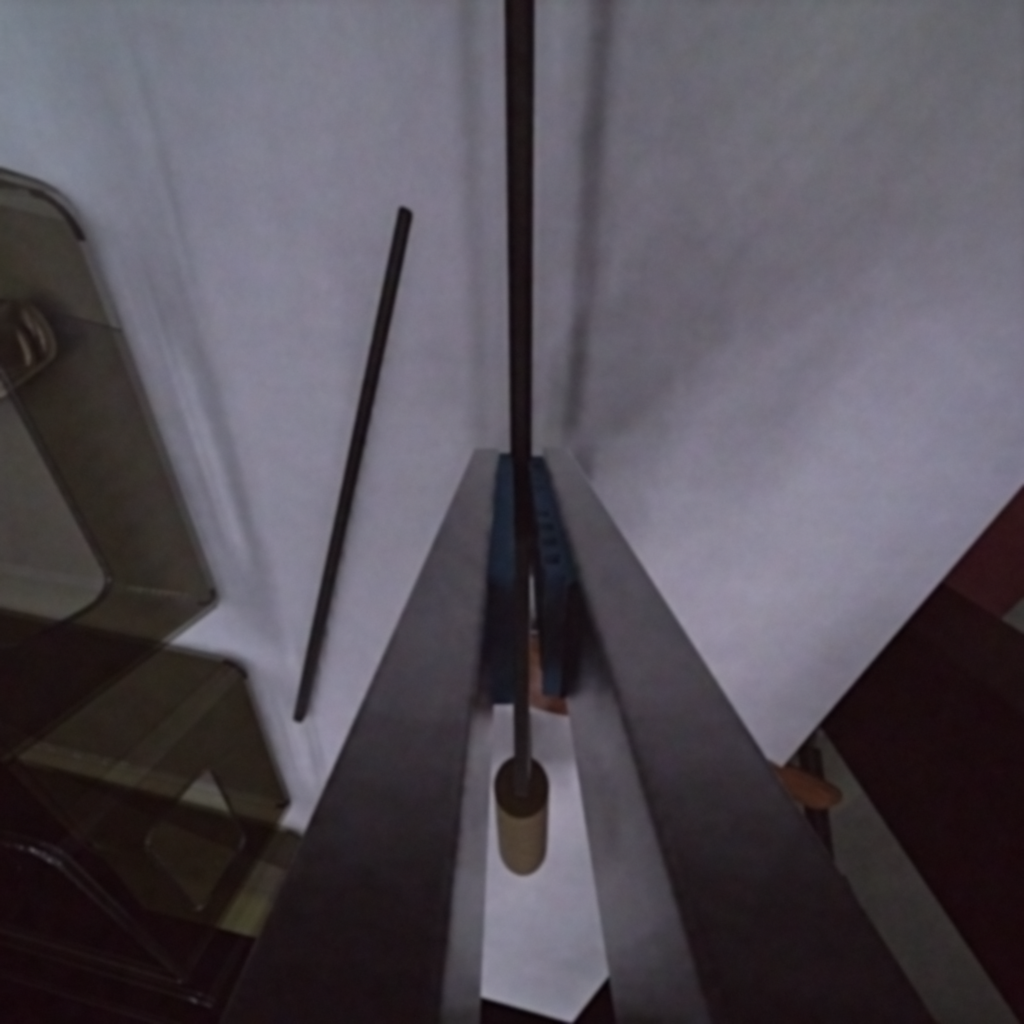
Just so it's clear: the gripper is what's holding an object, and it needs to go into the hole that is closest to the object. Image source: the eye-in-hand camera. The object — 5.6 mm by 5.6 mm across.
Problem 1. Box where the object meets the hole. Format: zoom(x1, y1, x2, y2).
zoom(480, 730, 580, 830)
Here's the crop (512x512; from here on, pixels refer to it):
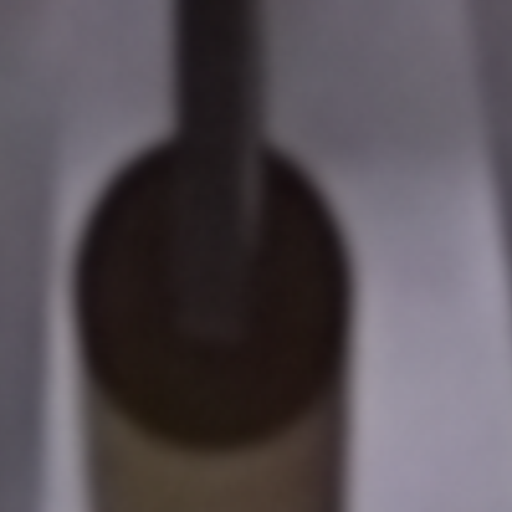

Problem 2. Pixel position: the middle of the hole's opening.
(212, 278)

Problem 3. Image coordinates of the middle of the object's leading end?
(215, 296)

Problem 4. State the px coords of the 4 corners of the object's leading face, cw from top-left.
(184, 250), (254, 261), (247, 345), (174, 333)

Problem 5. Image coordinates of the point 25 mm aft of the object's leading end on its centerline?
(214, 107)

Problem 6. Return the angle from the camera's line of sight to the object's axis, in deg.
25°

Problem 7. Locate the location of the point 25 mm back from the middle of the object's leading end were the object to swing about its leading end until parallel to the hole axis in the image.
(210, 100)

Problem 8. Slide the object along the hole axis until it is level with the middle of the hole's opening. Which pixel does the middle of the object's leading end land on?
(215, 309)

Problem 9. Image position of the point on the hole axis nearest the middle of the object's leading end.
(211, 266)

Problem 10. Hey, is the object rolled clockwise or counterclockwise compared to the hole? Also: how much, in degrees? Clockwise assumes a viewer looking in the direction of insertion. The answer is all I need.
clockwise, 2°

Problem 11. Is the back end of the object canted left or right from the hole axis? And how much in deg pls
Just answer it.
right, 1°

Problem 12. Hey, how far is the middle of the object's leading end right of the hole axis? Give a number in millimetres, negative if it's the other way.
0

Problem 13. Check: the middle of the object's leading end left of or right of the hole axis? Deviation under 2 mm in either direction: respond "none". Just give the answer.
none

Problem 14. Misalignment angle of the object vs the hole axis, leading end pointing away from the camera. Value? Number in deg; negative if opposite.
1

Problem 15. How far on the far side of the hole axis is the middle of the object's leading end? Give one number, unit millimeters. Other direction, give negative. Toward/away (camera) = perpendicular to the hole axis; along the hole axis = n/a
-2

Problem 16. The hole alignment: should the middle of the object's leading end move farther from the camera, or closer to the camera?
farther
